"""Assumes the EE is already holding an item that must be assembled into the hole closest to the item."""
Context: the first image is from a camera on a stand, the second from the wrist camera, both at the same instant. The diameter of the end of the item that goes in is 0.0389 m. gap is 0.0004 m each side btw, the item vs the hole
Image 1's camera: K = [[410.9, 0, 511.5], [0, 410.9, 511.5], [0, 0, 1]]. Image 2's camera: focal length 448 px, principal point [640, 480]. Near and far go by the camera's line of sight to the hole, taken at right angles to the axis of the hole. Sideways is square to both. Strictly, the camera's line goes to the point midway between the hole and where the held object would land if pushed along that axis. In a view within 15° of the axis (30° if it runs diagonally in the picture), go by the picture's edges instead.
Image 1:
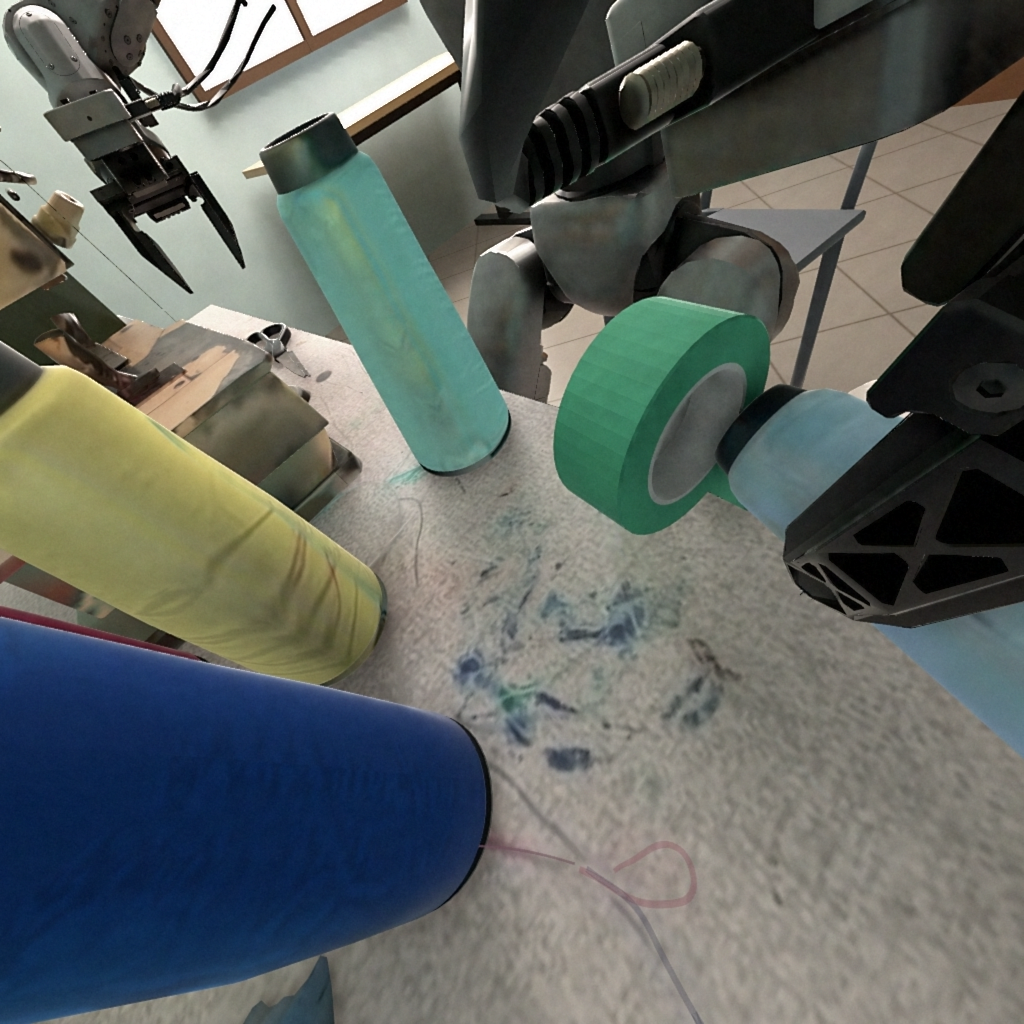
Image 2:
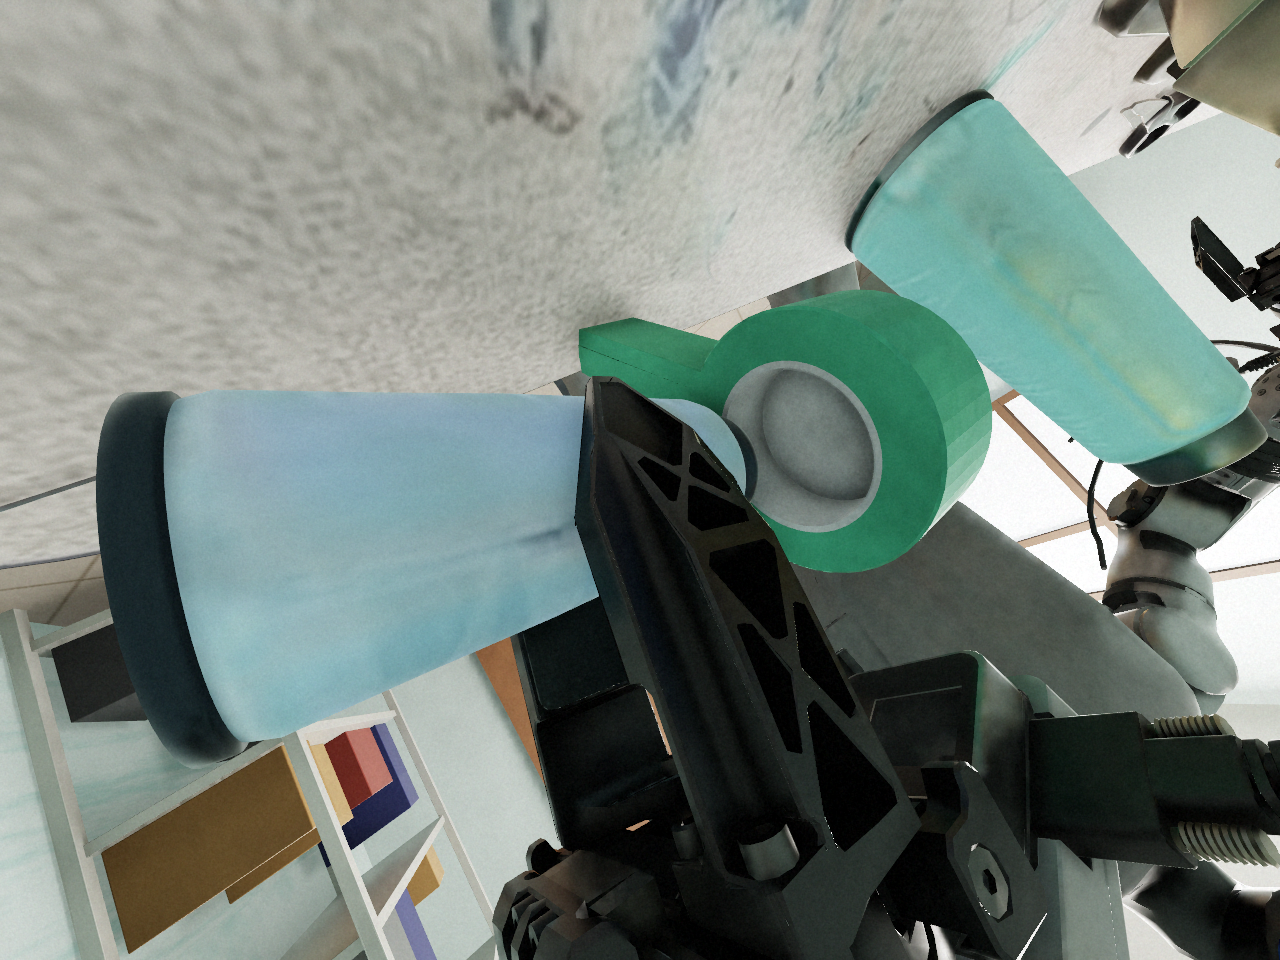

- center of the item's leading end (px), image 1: [747, 423]
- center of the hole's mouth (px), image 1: [698, 439]
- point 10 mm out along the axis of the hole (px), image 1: [731, 453]
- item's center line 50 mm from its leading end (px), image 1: [917, 536]
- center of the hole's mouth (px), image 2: [789, 451]
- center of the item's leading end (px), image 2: [720, 466]
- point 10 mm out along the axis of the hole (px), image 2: [764, 465]
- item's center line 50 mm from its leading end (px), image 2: [555, 500]
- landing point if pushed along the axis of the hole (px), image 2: [726, 463]
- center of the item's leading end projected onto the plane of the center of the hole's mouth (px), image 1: [738, 420]
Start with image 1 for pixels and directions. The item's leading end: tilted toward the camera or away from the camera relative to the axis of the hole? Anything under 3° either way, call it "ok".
toward
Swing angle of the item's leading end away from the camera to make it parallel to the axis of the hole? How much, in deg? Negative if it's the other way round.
+4
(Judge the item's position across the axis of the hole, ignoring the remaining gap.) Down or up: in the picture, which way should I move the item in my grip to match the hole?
down
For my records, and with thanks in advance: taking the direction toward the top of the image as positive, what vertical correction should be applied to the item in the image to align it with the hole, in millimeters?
-9 mm
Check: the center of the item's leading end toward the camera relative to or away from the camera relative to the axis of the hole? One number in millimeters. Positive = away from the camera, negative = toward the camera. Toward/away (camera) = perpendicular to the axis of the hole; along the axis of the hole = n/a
+19
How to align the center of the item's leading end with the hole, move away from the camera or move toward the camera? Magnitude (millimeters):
toward, 19 mm
